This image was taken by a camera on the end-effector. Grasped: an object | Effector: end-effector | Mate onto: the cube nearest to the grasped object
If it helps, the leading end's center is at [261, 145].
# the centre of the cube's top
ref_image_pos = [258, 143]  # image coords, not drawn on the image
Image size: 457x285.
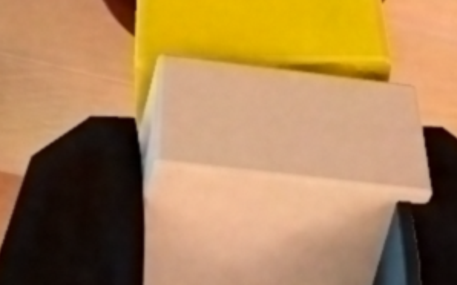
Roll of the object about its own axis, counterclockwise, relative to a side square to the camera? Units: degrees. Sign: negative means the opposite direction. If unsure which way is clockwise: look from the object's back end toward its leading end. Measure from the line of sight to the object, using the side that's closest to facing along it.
-13.7
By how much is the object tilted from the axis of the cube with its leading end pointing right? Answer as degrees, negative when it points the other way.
1.5
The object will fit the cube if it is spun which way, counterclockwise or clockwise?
counterclockwise
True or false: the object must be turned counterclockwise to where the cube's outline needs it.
True
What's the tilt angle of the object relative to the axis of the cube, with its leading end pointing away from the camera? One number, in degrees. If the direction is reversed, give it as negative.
-0.8
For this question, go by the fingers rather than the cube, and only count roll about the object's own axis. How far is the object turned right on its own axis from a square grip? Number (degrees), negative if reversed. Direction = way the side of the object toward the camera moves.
7.7
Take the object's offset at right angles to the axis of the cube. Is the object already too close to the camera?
Yes
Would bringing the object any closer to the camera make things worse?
Yes
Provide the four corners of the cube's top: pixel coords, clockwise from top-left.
[132, 63], [396, 62], [366, 212], [137, 215]
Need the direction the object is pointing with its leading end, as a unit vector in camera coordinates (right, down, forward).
[-0.02, -0.70, 0.71]
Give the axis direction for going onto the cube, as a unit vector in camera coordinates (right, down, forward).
[-0.05, -0.69, 0.72]
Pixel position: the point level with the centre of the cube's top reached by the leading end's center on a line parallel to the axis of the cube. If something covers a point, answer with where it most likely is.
[260, 133]
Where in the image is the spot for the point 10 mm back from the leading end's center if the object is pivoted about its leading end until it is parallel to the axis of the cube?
[266, 220]
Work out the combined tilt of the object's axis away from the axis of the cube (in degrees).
1.7°
